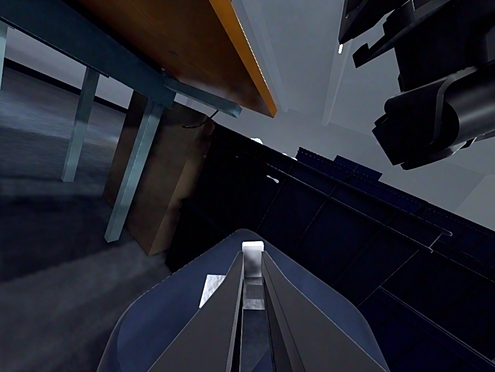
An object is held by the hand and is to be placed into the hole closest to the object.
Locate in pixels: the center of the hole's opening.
(260, 291)
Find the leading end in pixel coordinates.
(252, 274)
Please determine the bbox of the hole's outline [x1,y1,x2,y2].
[246, 284, 275, 299]
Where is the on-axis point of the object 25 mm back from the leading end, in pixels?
(252, 246)
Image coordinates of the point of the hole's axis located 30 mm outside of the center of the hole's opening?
(265, 260)
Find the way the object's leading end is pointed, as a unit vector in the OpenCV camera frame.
[0.02, 0.94, 0.34]
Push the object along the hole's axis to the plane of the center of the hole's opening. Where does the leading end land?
(252, 276)
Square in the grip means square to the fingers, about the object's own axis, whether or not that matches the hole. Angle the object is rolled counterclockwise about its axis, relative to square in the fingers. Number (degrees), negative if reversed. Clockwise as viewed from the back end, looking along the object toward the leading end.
1
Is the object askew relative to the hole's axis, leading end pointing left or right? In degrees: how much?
Right, 6 degrees
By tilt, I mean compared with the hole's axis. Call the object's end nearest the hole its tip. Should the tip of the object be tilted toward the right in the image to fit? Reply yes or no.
no
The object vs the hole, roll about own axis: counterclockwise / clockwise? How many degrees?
Counterclockwise, 1 degree
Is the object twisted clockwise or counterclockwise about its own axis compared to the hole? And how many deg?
Counterclockwise, 1 degree
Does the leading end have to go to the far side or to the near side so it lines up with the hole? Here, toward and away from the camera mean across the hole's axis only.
Near side
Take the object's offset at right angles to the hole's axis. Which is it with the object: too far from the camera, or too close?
Too far from the camera, 8.8 mm.
